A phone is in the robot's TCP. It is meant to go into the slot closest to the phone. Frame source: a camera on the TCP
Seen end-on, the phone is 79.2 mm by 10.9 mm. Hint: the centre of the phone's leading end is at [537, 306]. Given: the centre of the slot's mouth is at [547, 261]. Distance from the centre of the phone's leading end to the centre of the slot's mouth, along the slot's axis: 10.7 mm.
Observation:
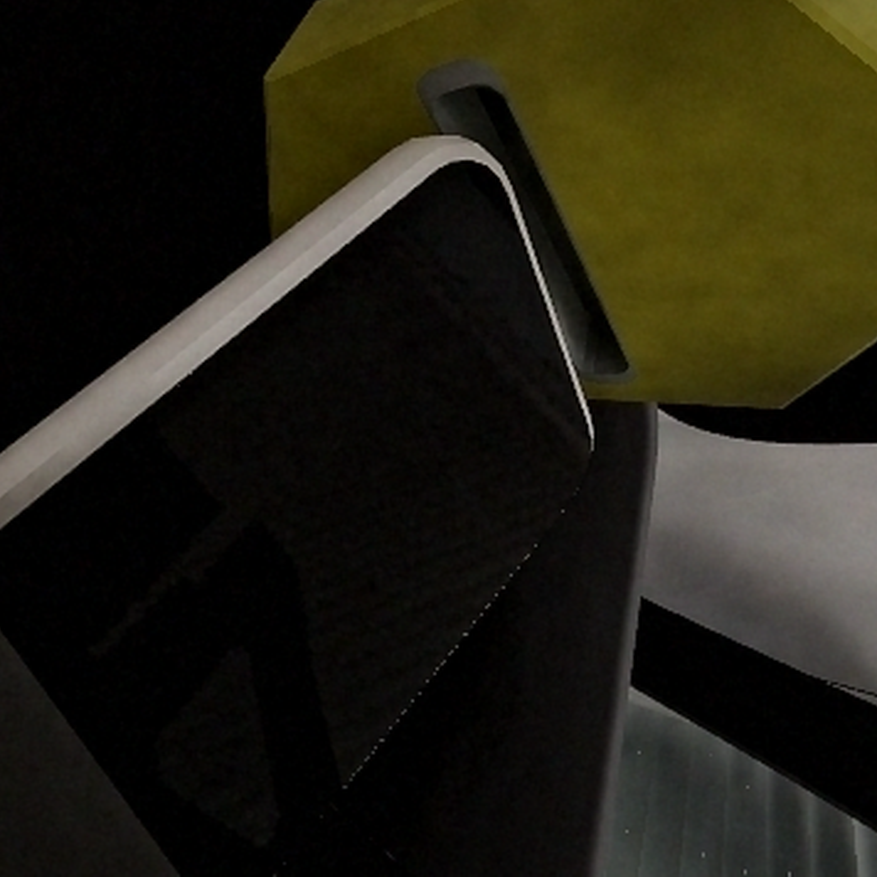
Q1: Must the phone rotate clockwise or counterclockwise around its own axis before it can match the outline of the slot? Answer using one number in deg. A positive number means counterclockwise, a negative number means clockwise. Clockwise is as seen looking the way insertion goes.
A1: -1
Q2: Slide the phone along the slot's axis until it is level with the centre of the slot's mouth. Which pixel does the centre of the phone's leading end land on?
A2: [547, 260]
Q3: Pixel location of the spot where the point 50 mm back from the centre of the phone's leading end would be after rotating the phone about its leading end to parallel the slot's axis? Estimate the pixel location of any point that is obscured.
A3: [471, 606]
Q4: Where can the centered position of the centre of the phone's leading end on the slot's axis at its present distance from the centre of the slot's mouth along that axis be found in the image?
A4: [537, 307]
